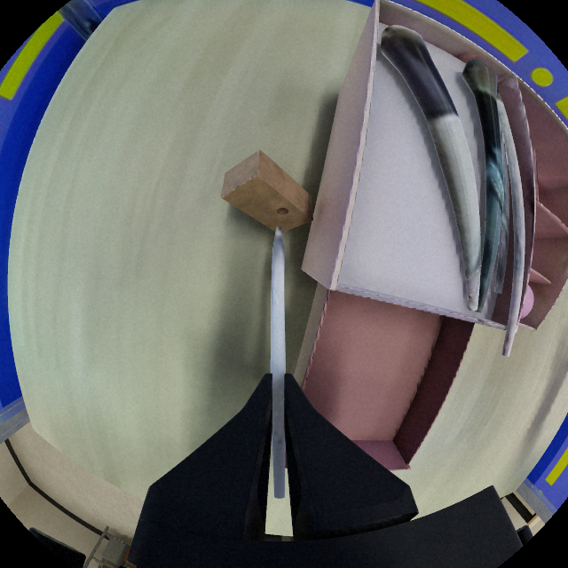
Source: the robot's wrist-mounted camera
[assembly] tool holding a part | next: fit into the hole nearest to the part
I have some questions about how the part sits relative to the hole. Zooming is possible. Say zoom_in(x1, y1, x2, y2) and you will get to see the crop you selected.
zoom_in(230, 180, 330, 280)
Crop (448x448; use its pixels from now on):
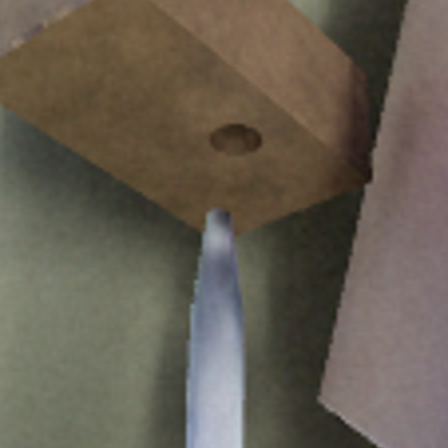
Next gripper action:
Tilt the part's rear end 6 deg away from the viewer, pivoting on its leading end. Move the part 2.0 mm to the right and 7.9 mm toward the viewer. Then push it straight in.
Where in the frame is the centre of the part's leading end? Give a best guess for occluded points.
(219,216)
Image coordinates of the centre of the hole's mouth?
(236,140)
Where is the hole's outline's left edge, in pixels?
(209,139)
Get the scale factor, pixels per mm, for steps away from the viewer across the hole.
4.6
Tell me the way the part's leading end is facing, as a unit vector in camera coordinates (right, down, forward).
[0.00, -0.91, 0.42]
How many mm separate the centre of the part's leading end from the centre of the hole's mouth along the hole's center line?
6.6 mm
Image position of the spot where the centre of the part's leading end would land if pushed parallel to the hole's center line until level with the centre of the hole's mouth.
(219,174)
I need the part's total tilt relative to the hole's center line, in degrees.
6 deg
